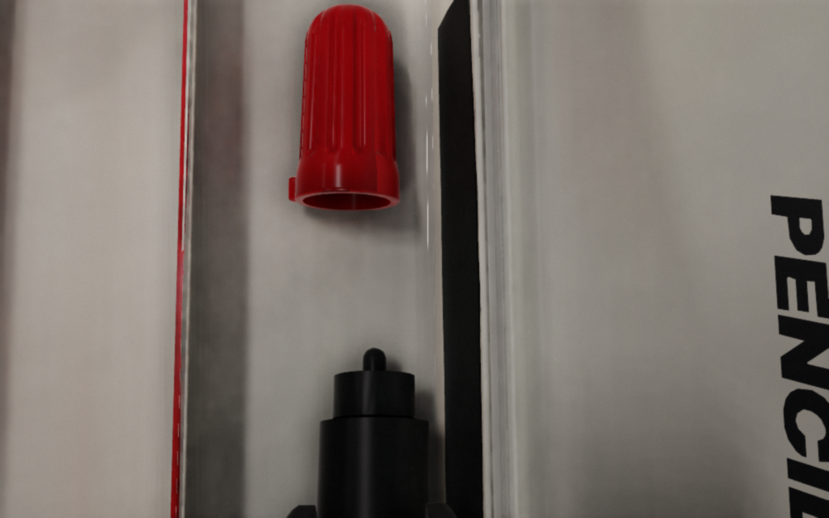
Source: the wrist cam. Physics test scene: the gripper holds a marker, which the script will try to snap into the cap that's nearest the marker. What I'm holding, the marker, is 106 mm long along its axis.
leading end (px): (374, 347)
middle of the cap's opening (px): (347, 202)
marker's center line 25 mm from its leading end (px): (373, 501)
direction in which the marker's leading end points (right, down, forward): [-0.01, -0.95, 0.31]
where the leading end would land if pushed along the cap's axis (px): (375, 204)
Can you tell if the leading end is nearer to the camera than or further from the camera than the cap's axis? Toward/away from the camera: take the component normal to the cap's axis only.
further
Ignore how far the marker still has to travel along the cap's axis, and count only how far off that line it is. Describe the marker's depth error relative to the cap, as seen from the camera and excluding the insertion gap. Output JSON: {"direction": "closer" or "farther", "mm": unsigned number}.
{"direction": "farther", "mm": 2.1}
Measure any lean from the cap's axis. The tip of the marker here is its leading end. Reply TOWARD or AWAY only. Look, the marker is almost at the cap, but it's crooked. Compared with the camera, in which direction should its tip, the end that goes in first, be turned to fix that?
TOWARD
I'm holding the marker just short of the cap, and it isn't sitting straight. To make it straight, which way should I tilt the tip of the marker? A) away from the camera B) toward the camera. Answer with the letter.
B
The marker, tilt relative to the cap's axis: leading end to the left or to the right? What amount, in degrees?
0 degrees
